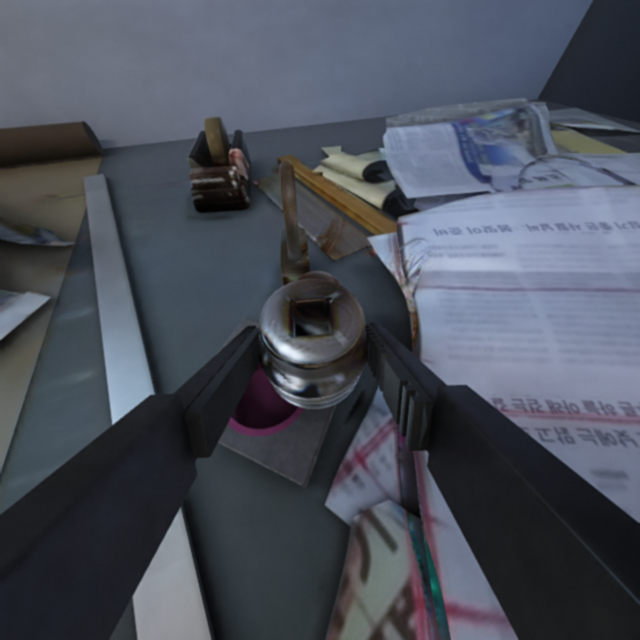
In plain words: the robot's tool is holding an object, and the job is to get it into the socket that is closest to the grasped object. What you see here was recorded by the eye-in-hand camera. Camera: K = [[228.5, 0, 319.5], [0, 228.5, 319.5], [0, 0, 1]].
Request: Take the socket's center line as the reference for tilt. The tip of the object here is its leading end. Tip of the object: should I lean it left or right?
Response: Left.
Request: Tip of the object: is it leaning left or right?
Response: Right.
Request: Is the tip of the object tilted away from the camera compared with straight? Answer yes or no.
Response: yes
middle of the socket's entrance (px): (265,384)
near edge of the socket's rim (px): (272,426)
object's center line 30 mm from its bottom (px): (312,328)
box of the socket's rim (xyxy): [223, 349, 305, 428]
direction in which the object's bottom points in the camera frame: [0.00, 0.53, 0.85]
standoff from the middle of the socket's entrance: 25.4 mm
